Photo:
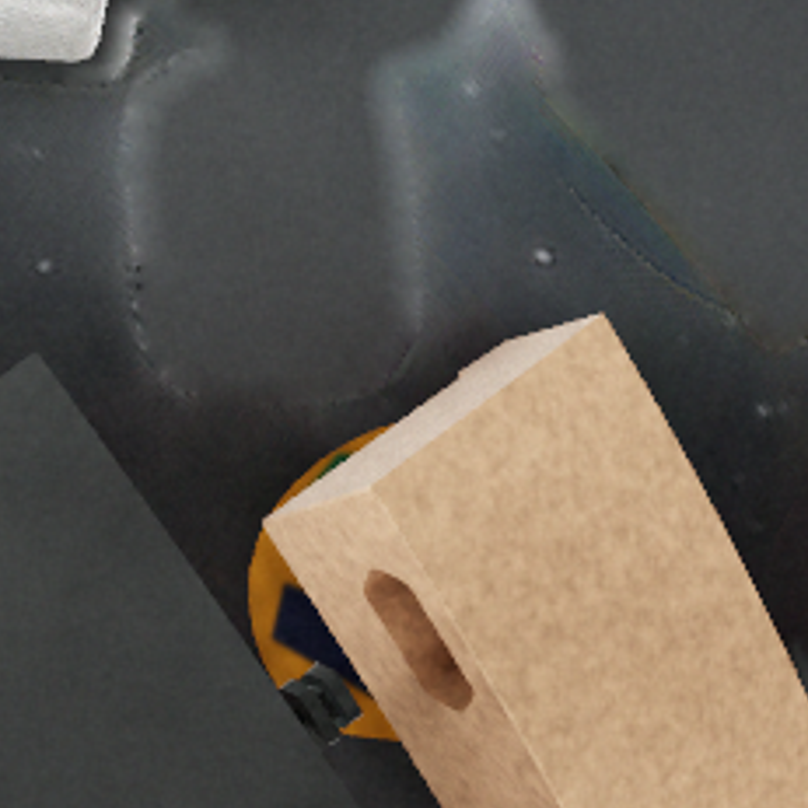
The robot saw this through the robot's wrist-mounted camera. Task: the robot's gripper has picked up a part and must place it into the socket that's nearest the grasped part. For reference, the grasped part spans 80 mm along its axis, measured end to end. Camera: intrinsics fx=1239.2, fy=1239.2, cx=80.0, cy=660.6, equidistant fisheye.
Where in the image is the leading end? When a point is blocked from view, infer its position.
(336, 691)

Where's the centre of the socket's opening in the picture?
(417, 641)

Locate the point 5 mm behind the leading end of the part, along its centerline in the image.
(310, 712)

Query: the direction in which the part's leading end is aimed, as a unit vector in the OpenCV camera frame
[0.79, -0.58, 0.20]

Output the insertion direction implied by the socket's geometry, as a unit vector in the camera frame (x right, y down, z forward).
[0.79, -0.58, 0.19]

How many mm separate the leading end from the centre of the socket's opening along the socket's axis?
15.8 mm

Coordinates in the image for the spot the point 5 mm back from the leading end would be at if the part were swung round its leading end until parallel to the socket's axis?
(310, 712)

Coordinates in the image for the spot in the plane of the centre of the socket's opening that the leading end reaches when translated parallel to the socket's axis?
(414, 628)

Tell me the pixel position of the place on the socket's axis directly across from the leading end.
(340, 704)

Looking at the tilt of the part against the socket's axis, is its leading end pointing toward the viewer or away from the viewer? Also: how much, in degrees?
0 deg

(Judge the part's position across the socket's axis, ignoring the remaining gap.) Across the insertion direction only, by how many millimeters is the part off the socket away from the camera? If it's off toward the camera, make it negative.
-2.0 mm

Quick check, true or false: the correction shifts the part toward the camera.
False
